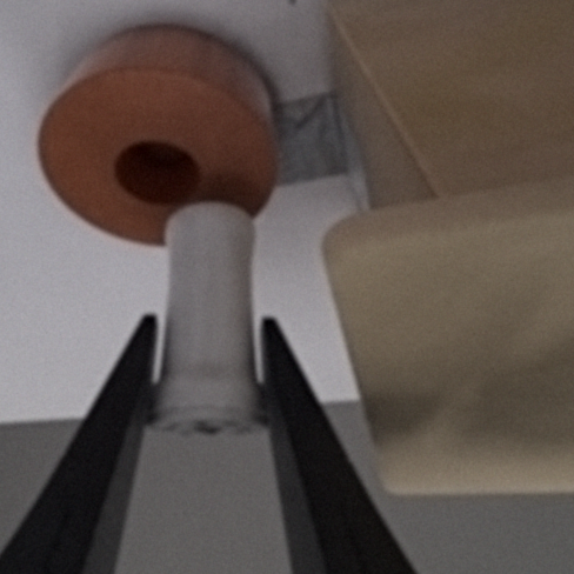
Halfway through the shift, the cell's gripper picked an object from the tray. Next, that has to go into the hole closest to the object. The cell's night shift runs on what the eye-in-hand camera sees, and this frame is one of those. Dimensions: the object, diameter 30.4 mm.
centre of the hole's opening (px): (157, 175)
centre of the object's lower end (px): (211, 225)
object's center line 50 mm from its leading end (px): (207, 401)
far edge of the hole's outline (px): (155, 204)
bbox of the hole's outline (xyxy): [113, 140, 201, 205]
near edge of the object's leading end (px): (218, 201)
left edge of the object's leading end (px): (167, 222)
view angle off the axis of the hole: 44 degrees
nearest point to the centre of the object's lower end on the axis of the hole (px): (150, 205)
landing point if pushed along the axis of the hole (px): (213, 194)
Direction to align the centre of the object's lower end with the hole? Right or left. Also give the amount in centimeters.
left, 2.1 cm
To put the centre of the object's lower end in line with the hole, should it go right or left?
left
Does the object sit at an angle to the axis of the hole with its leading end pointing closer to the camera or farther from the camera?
closer
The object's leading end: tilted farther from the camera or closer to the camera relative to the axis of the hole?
closer
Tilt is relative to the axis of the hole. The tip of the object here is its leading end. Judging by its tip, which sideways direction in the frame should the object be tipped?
Right
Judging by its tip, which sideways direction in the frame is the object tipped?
Left
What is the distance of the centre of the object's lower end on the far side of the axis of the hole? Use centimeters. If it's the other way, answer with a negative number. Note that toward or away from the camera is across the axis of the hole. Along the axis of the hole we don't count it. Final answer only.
0.6
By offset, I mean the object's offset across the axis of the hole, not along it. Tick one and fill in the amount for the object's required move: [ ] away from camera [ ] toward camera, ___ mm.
Toward camera, 6 mm
